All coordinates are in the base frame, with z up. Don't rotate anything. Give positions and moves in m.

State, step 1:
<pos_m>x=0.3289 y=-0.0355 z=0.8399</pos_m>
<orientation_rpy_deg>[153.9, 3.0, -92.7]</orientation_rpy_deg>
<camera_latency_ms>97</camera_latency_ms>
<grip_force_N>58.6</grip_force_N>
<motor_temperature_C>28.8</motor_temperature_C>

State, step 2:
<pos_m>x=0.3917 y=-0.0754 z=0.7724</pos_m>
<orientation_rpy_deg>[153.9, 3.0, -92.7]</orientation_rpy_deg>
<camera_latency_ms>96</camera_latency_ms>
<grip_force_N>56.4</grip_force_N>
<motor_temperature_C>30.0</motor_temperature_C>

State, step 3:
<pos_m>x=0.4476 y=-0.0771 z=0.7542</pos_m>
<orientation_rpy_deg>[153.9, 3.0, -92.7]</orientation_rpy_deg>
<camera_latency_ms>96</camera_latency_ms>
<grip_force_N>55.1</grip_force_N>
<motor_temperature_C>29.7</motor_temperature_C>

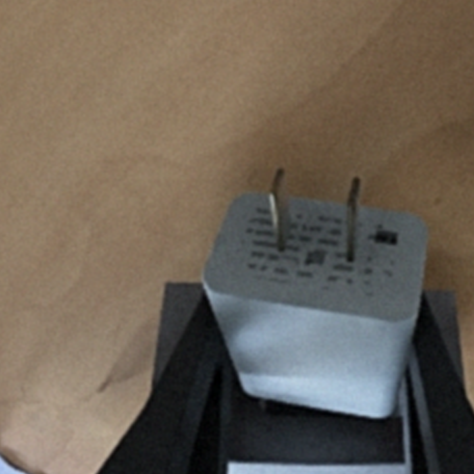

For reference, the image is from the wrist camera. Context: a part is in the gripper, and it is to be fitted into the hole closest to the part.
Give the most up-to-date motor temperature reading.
29.7 C
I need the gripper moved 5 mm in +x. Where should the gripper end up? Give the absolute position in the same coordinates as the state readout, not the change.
x=0.4526 y=-0.0771 z=0.7542
